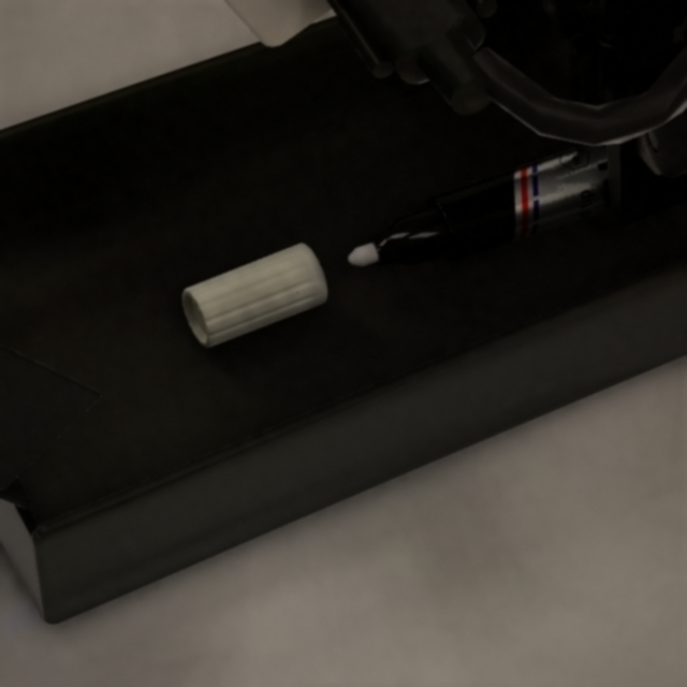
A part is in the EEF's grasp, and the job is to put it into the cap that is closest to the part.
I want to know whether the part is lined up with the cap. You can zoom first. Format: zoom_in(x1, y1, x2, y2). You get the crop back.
zoom_in(230, 110, 480, 360)
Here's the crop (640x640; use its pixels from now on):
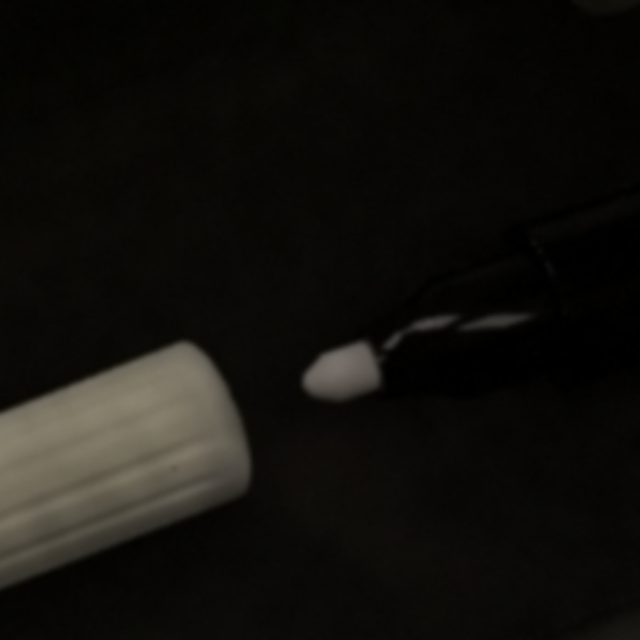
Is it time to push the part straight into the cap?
Not yet. Tilt the part's rear end 3 degrees toward the top of the picture and 6 degrees away from the viewer, pivoting on its leading end. Then slide it straight in.
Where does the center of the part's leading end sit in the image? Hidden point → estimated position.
(302, 387)
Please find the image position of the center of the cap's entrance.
(213, 418)
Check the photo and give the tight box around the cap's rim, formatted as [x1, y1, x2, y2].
[180, 352, 246, 483]
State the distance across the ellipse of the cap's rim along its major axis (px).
140
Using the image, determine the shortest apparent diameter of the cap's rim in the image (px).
46
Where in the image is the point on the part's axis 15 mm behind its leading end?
(468, 331)
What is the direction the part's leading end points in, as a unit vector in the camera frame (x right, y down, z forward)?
[-0.92, 0.32, -0.22]
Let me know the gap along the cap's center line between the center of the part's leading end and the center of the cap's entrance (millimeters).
8.2
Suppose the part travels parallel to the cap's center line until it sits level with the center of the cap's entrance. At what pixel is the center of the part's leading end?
(215, 421)
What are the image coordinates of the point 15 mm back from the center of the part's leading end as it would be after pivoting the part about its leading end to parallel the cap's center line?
(459, 326)
